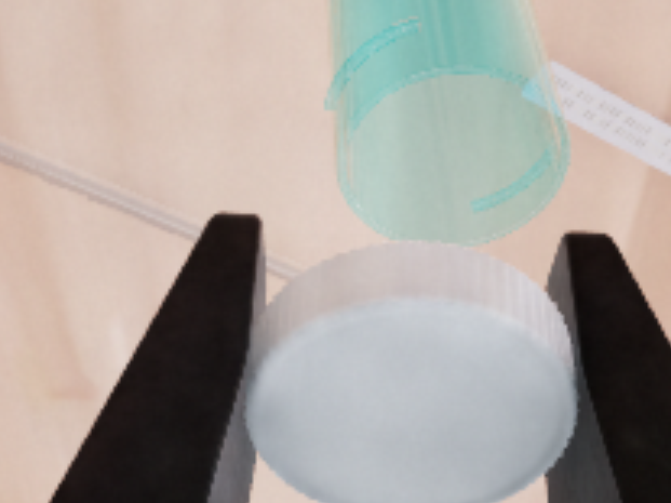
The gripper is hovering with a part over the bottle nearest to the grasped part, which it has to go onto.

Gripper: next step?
Tilt the part's back end 3° right and 5° farther from the camera, pivoting on its leading end. Move the part 6.2 mm right and 1.0 mm farther from the camera. Then guide it straight on.

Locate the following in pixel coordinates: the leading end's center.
(411, 363)

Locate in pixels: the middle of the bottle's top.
(454, 165)

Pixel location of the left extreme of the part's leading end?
(253, 378)

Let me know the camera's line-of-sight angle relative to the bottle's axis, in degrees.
41°

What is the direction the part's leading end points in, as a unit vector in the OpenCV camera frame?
[-0.05, -0.72, 0.69]

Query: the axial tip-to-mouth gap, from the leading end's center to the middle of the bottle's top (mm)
24.6 mm

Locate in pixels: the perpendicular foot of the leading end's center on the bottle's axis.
(486, 360)

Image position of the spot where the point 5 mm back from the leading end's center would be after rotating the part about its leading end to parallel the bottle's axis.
(416, 411)

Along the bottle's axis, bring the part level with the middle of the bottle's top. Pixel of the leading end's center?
(389, 166)
